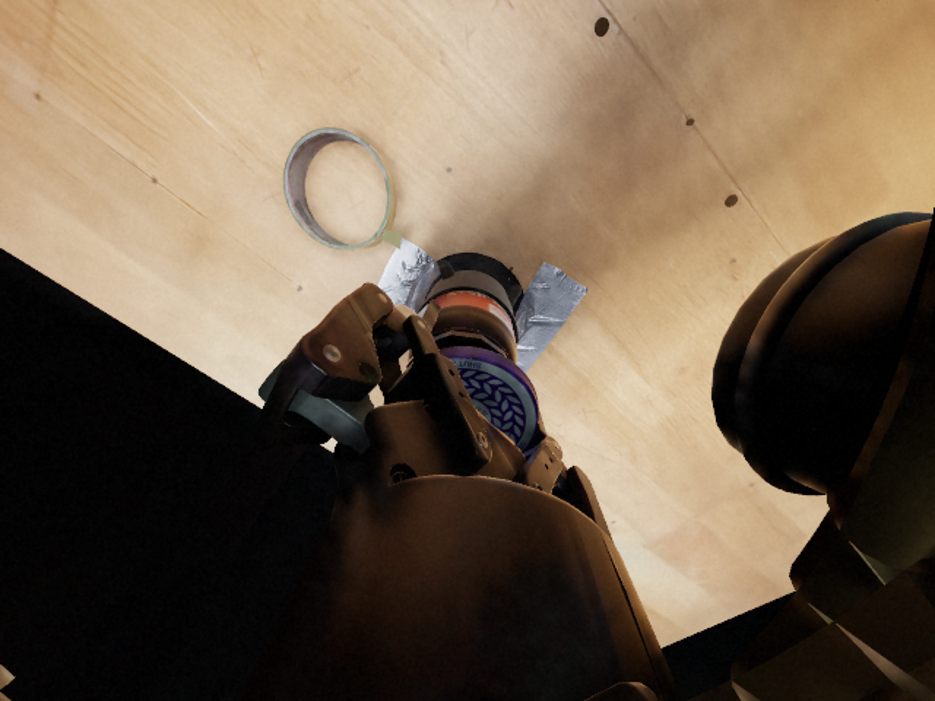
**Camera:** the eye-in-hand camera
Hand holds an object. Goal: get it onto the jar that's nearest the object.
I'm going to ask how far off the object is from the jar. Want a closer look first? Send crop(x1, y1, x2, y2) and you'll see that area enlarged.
crop(360, 270, 570, 480)
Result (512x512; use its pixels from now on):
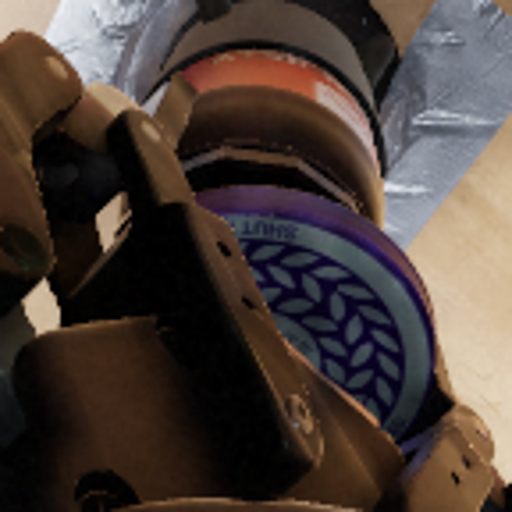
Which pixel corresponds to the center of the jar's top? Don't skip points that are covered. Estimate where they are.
(242, 282)
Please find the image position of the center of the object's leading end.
(259, 339)
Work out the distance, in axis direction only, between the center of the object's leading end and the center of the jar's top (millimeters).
25.7 mm
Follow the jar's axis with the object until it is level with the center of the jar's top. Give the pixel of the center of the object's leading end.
(264, 272)
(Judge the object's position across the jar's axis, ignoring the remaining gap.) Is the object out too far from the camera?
No
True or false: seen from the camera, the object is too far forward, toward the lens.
True
